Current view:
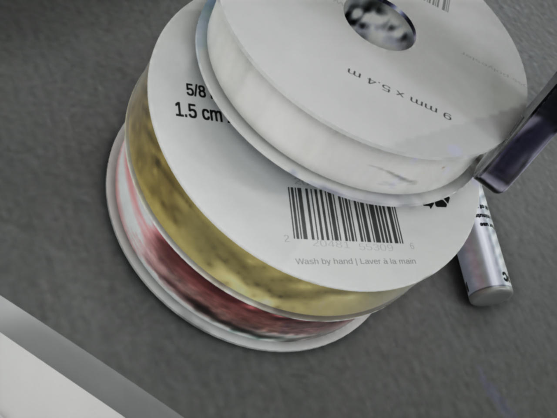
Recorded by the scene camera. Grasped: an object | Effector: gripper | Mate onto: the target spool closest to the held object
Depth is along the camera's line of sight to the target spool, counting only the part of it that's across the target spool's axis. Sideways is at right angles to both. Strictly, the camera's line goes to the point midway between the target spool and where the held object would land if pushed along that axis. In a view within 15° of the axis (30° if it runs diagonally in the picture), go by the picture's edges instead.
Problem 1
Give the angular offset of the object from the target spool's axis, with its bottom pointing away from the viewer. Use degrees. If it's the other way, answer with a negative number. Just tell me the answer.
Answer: -3
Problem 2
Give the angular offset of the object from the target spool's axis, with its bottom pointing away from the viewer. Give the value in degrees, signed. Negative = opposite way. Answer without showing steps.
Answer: -3
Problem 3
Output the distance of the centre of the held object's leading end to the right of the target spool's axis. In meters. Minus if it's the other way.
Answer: -0.0028
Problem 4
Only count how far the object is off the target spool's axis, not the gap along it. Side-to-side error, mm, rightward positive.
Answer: -2.8 mm
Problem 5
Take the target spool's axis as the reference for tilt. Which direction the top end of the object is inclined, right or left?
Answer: It is inclined to the left.
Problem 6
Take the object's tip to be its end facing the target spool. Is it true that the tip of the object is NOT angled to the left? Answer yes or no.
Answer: yes
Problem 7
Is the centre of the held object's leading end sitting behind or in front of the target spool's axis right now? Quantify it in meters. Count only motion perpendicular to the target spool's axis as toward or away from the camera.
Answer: behind, 0.0042 m
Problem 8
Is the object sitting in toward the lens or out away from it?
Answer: out
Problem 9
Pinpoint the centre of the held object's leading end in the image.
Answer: [347, 77]
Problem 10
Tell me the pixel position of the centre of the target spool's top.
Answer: [327, 120]
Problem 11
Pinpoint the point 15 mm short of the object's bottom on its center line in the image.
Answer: [373, 34]
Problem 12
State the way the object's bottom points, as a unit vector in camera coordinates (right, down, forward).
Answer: [-0.35, 0.57, 0.75]
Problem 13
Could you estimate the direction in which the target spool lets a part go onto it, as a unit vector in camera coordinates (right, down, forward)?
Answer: [-0.40, 0.49, 0.78]
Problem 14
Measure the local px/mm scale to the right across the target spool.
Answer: 3.7
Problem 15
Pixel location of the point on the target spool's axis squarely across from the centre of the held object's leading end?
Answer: [350, 92]
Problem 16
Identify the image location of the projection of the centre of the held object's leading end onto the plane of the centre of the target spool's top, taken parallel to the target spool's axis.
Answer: [326, 105]
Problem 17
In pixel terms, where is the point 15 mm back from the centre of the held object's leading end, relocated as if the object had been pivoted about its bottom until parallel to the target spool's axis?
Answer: [377, 39]
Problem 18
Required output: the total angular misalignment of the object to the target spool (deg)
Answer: 6°
